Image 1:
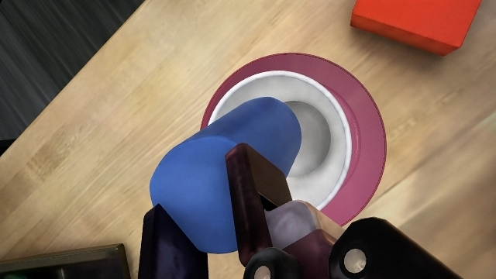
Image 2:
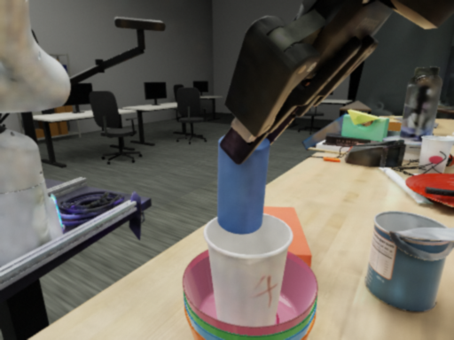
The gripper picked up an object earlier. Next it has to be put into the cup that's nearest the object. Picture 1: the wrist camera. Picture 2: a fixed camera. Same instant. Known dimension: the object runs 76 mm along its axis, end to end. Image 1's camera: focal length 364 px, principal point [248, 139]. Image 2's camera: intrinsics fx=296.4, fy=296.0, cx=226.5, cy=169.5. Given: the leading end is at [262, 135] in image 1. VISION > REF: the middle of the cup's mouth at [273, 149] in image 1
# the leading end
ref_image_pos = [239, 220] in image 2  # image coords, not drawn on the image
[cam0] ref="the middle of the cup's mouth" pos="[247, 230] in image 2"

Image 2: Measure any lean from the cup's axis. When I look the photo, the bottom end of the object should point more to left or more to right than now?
right

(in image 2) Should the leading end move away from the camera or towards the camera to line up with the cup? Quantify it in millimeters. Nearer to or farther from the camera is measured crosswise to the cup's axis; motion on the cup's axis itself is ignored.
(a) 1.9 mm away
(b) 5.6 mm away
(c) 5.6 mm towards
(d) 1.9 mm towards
c

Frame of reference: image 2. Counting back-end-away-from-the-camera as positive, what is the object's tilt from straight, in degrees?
-11 degrees
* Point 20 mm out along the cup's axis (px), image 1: [266, 153]
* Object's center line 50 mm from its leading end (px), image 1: [234, 168]
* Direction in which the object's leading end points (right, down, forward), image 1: [0.24, -0.26, 0.94]
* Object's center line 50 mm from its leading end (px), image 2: [243, 169]
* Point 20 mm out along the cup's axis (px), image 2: [248, 209]
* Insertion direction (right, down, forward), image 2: [0.00, 0.96, 0.28]
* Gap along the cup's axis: 6.8 mm
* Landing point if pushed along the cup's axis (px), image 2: [239, 227]
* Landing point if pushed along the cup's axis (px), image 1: [265, 134]

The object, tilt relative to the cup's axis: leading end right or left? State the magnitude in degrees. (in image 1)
Right, 1°
